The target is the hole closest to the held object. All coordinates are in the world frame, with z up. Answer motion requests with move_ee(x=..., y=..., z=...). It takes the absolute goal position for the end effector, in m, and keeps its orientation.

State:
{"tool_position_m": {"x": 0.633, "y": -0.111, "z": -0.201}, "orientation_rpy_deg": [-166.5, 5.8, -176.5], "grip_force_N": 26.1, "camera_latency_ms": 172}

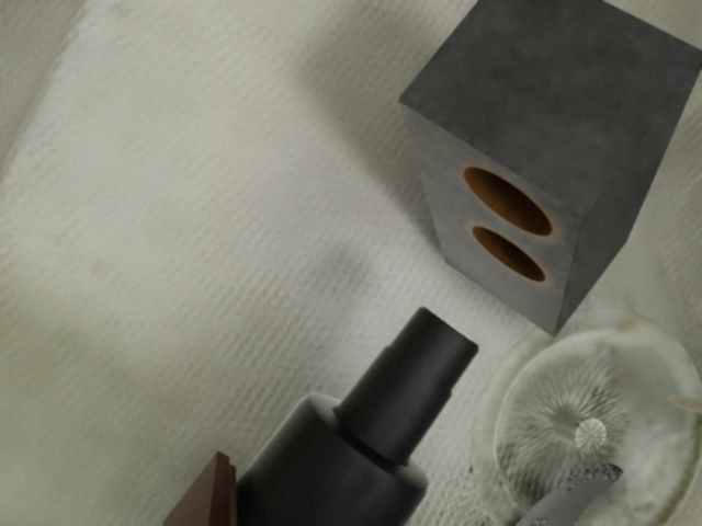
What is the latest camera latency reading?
172 ms
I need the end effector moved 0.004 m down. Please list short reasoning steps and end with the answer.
Now at {"x": 0.633, "y": -0.111, "z": -0.201}
Move by {"x": 0.000, "y": 0.000, "z": -0.004}
x: 0.633 + 0.000 = 0.633
y: -0.111 + 0.000 = -0.111
z: -0.201 - 0.004 = -0.205
Answer: move_ee(x=0.633, y=-0.111, z=-0.205)
